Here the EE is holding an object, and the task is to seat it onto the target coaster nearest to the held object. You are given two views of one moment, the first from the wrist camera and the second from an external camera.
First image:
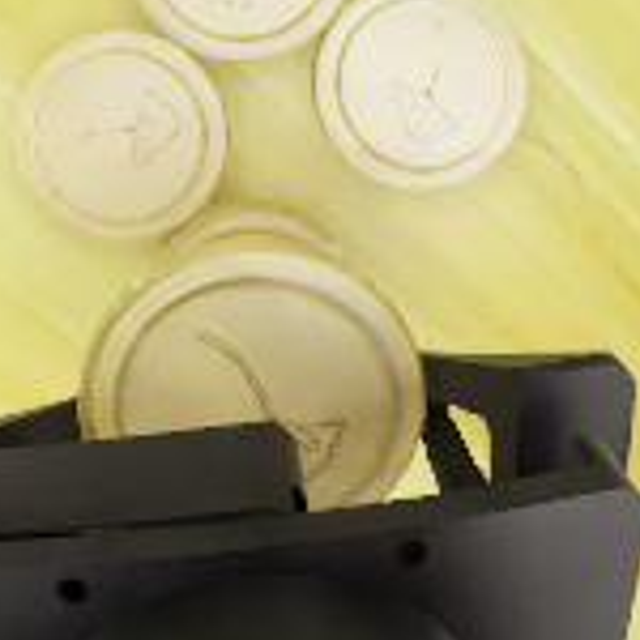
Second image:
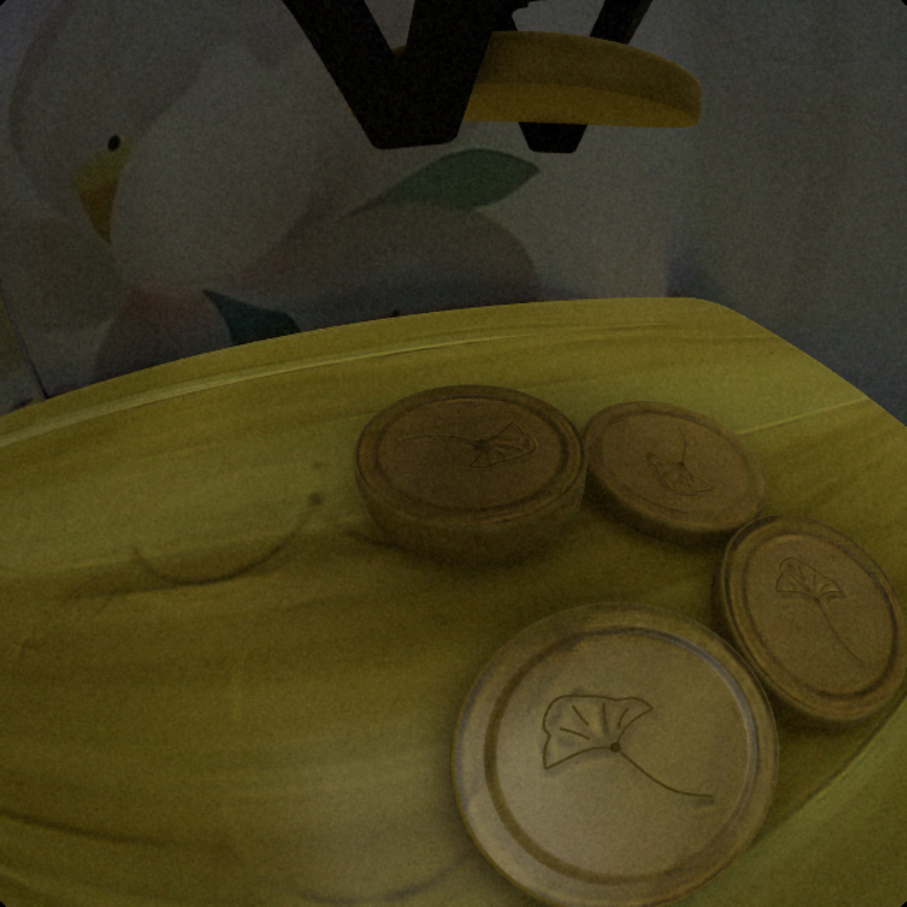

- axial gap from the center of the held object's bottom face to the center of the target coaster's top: 101 mm
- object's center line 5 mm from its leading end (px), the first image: (252, 409)

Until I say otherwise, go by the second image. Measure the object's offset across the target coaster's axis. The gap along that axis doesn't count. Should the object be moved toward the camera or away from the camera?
away from the camera

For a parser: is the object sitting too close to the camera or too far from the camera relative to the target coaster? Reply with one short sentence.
It is too close to the camera.
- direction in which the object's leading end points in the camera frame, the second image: [0.04, 0.78, 0.62]

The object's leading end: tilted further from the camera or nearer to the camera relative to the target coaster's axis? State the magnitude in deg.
further, 0.4°
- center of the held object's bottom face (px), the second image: (524, 109)
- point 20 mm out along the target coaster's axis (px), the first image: (253, 336)
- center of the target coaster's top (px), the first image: (253, 316)
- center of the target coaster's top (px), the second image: (470, 440)
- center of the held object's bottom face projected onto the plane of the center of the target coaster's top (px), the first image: (251, 275)

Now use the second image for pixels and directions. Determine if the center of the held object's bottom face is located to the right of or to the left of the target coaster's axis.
right
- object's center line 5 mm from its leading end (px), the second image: (523, 89)
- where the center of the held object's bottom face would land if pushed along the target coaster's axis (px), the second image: (511, 455)
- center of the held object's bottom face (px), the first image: (252, 399)
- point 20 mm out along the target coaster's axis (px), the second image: (470, 388)
